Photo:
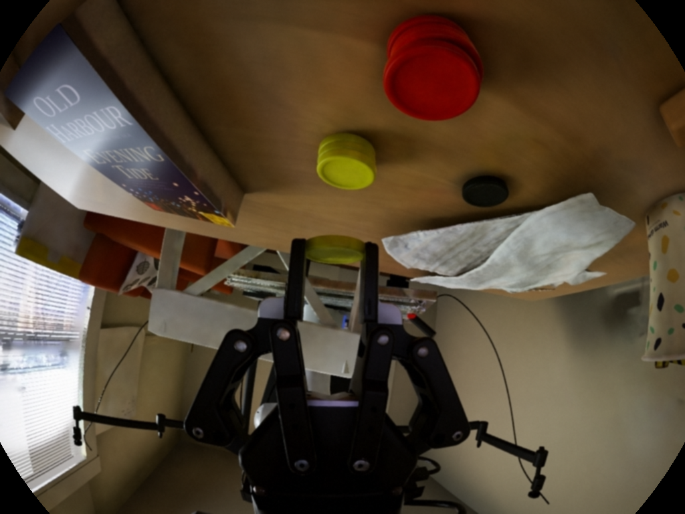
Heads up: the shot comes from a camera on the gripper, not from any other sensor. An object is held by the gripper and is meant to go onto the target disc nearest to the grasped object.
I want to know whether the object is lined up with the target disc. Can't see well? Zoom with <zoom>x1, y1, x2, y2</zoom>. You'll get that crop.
<zoom>230, 130, 400, 300</zoom>
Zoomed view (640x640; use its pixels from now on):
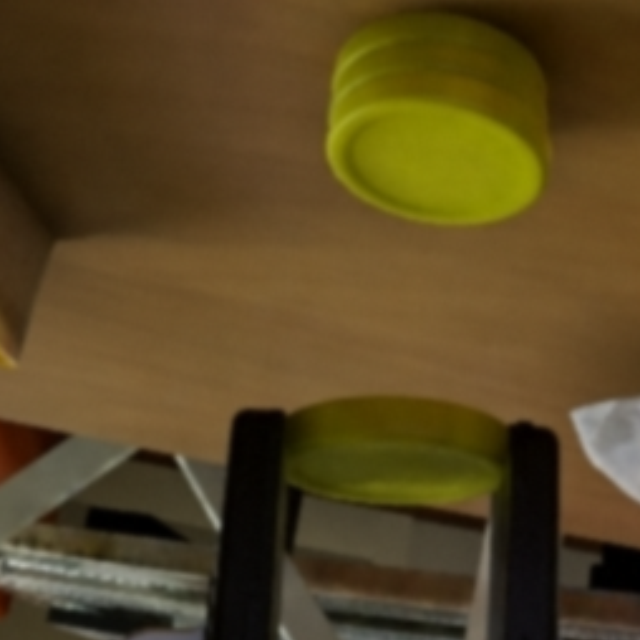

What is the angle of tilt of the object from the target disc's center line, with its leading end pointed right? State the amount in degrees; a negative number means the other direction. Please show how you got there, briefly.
Leading end at x=395, y=434
10 mm back along its center line: x=392, y=508
If it were straight, that would be at x=383, y=507
The difference has a component of 9.2 px right
At about 7.73 px/mm, that's 9.2 / 7.73 = 1.2 mm
Its rear end leans asin(1.2 / 10) = 7° that way, so its leading end points left
Final answer: -7

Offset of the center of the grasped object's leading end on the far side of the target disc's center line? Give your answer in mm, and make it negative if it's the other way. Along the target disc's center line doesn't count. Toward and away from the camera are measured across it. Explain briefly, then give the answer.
Leading end at x=395, y=434, target disc at x=436, y=169
Gap along the axis ≈ 38.3 mm
Pushed straight on, it lands at x=435, y=191
Its miss has a component of 21.4 px away from the camera
Scale that way ≈ 3.73 px/mm
Offset = 21.4 / 3.73 = 5.7 mm
Final answer: +5.7

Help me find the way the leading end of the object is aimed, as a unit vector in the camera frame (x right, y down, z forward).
[0.03, -0.96, 0.27]

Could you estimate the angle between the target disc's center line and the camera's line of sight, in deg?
56°
